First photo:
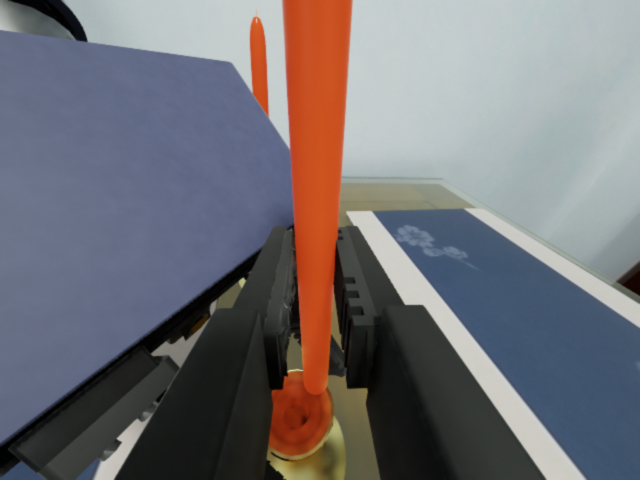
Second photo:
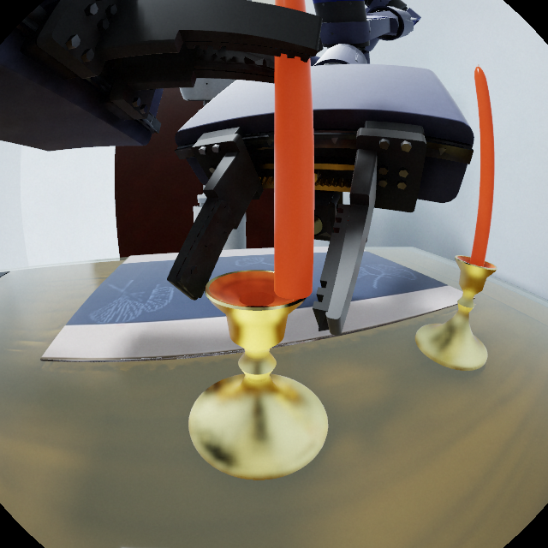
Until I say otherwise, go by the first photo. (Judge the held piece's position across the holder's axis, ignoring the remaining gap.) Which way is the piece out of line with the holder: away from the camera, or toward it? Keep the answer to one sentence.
It is out of line away from the camera.
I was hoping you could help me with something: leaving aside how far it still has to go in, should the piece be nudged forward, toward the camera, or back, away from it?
forward
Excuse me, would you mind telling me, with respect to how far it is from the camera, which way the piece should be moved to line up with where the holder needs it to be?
Nearer the camera
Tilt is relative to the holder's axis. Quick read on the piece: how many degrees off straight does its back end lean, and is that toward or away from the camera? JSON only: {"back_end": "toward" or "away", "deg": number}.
{"back_end": "toward", "deg": 2}
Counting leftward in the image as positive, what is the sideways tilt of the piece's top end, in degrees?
4°
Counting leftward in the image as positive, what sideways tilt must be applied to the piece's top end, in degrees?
-4°
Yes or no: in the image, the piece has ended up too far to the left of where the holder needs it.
No
